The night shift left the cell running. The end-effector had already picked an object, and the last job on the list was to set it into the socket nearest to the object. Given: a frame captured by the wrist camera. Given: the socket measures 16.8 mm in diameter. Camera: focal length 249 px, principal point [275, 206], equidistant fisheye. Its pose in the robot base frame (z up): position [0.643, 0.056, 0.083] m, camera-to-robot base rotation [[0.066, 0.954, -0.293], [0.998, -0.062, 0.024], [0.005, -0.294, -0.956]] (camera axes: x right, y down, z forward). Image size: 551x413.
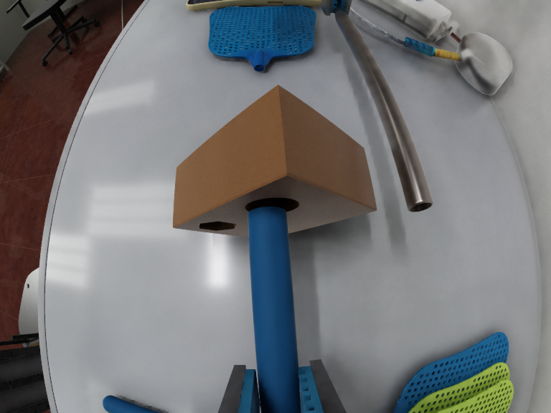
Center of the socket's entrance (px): [272, 206]
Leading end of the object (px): [267, 212]
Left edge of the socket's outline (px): [244, 208]
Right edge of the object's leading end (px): [286, 211]
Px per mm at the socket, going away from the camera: 0.9
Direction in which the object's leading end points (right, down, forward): [-0.07, -0.94, 0.33]
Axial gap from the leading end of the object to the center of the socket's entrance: 0.1 cm
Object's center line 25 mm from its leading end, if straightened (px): [272, 292]
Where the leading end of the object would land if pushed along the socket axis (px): [266, 209]
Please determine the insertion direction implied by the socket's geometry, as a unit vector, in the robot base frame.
[-1.00, 0.00, 0.00]
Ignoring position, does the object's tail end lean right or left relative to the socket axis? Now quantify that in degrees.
0°
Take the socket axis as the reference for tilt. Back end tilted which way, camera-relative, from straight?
Toward the camera.
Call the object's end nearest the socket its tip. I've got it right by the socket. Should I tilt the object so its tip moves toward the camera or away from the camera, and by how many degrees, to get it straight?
Tip toward the camera, 2°
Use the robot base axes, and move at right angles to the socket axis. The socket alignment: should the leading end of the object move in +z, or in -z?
+z
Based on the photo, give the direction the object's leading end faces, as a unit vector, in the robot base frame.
[-1.00, 0.00, -0.04]
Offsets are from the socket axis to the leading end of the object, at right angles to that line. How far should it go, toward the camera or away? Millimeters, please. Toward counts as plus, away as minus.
+3 mm
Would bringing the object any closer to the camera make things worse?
No
